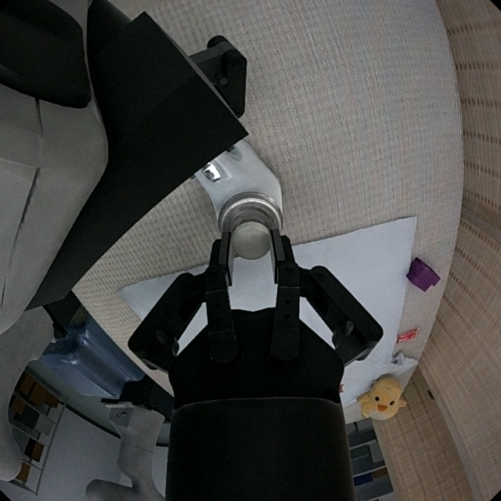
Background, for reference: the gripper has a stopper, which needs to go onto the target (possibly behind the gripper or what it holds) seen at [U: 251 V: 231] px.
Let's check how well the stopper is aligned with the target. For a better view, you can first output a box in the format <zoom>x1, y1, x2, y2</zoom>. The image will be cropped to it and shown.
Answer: <zoom>190, 180, 290, 280</zoom>
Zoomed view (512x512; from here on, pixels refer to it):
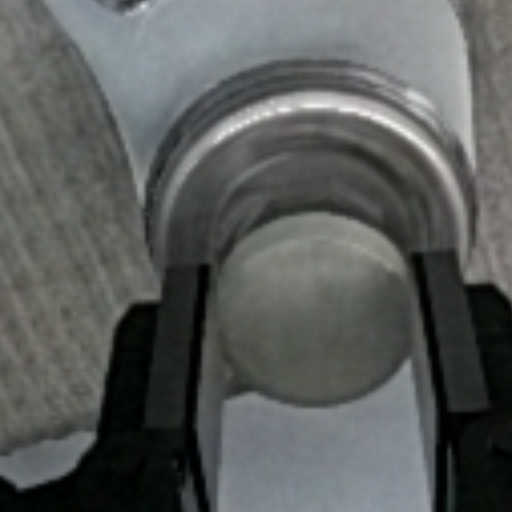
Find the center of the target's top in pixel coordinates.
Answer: (314, 261)
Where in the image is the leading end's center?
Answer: (314, 299)
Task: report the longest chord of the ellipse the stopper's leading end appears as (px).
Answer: 197
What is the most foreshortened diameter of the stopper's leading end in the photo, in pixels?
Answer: 165
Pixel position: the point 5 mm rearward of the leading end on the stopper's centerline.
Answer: (315, 317)
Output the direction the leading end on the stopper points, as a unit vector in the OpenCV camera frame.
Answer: [-0.01, -0.57, 0.82]
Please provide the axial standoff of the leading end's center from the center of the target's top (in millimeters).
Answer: 5.5
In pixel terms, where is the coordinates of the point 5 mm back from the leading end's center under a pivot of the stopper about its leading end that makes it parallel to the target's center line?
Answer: (315, 315)
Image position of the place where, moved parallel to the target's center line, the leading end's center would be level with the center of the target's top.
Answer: (313, 283)
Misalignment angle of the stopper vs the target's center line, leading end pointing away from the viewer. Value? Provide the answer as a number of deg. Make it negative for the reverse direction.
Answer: -4.1
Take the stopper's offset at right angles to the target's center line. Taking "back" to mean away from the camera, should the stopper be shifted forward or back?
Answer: forward
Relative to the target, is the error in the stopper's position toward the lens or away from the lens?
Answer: Away from the lens
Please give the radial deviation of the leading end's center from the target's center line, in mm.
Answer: 3.9
